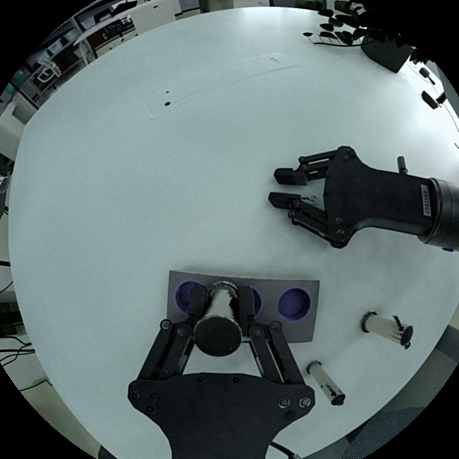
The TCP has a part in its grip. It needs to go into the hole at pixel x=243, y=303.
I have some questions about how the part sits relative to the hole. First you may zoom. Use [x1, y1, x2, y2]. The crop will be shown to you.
[150, 240, 280, 370]
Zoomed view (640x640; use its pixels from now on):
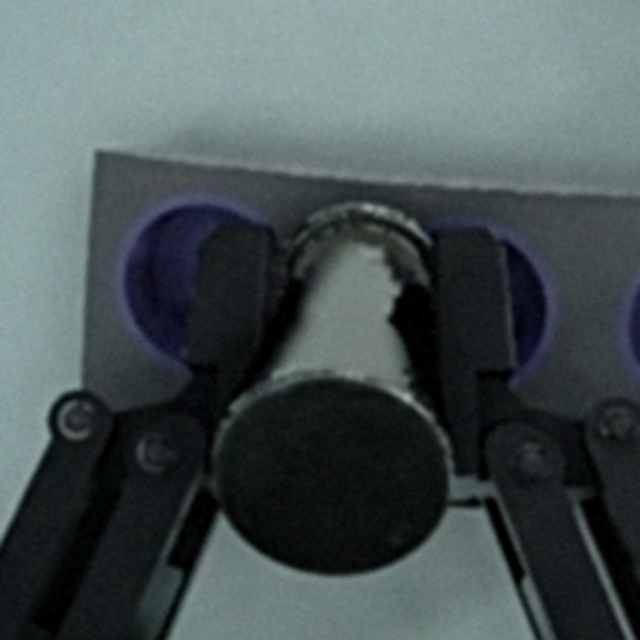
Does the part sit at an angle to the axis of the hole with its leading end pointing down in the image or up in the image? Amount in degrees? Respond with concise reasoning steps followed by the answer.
Leading end at (361,286)
50 mm back along its center line: (341,414)
If it were straight, that would be at (317,378)
The difference has a component of 36.0 px down in the image
At about 9.72 px/mm, that's 36.0 / 9.72 = 3.7 mm
Its back end leans asin(3.7 / 50) = 4° that way, so its leading end points up in the image
=> Up, 4°
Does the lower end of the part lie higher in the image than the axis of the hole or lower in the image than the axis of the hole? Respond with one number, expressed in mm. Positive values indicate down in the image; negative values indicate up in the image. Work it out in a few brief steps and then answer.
Leading end at (361,286), hole at (459,313)
Gap along the axis ≈ 6.4 mm
Pushed straight in, it lands at (364,278)
Its miss has a component of 34.2 px up in the image
Scale that way ≈ 6.19 px/mm
Offset = 34.2 / 6.19 = 5.5 mm
=> -5.5
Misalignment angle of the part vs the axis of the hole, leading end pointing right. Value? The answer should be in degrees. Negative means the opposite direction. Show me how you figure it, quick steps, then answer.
Leading end at (361,286)
50 mm back along its center line: (341,414)
If it were straight, that would be at (317,378)
The difference has a component of 23.4 px right
At about 10.55 px/mm, that's 23.4 / 10.55 = 2.2 mm
Its back end leans asin(2.2 / 50) = 3° that way, so its leading end points left
=> -3
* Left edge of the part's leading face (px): (274,284)
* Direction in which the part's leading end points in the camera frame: [0.01, 0.12, 0.99]
